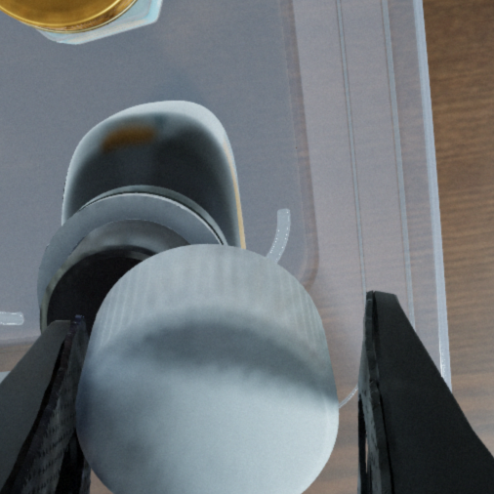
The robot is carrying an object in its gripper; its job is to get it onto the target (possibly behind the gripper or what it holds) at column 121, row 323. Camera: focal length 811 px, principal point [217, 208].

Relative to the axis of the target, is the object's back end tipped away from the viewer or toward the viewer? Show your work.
Leading end at [208, 349]
10 mm back along its center line: [207, 394]
If it were straight, that would be at [205, 378]
The difference has a component of 16.5 px away from the viewer
At about 8.12 px/mm, that's 16.5 / 8.12 = 2.0 mm
Its back end leans asin(2.0 / 10) = 12° that way, so its leading end points toward the viewer
=> away
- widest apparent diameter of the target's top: 166 px
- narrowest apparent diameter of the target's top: 157 px
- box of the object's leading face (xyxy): [91, 243, 324, 443]
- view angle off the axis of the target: 19°
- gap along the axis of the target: 4.0 mm
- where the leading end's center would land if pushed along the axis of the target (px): [209, 339]
